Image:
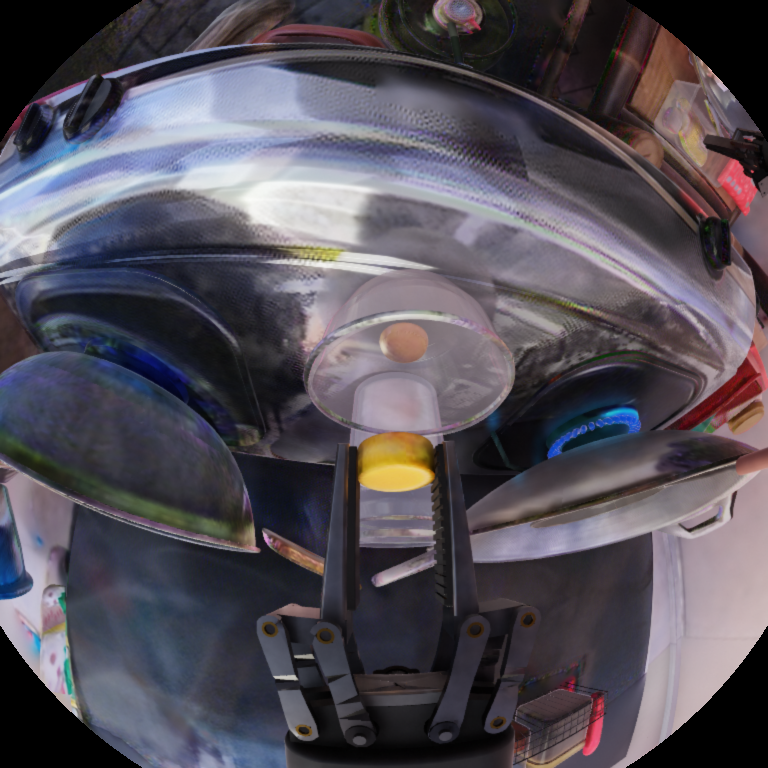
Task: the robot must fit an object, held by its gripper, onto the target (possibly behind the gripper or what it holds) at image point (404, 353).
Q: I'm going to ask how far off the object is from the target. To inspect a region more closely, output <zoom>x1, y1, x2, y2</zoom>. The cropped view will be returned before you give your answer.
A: <zoom>280, 320, 520, 560</zoom>
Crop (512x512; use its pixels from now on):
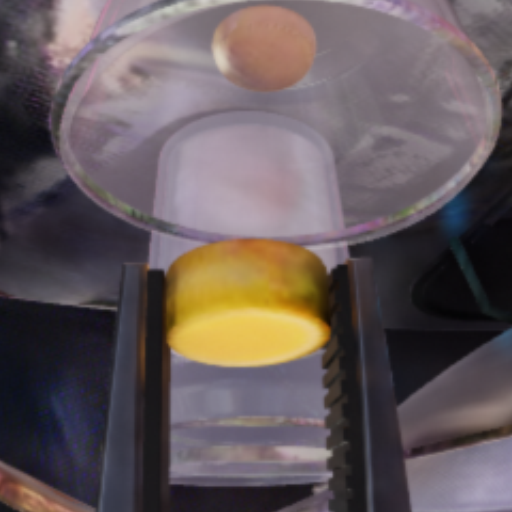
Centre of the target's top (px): [266, 70]
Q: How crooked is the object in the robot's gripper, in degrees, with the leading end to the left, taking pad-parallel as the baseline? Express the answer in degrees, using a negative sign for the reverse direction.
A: -1
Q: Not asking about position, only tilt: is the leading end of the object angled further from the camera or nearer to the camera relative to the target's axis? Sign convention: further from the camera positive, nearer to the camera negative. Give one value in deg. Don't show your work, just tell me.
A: 5
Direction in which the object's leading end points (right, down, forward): [0.01, -0.77, 0.63]
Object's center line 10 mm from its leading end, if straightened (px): [246, 323]
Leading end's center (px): [246, 275]
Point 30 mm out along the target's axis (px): [270, 186]
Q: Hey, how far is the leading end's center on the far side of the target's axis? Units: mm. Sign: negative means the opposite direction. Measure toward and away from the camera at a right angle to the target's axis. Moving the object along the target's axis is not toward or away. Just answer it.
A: 7.1
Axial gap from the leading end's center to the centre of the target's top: 46.4 mm
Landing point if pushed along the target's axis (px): [245, 90]
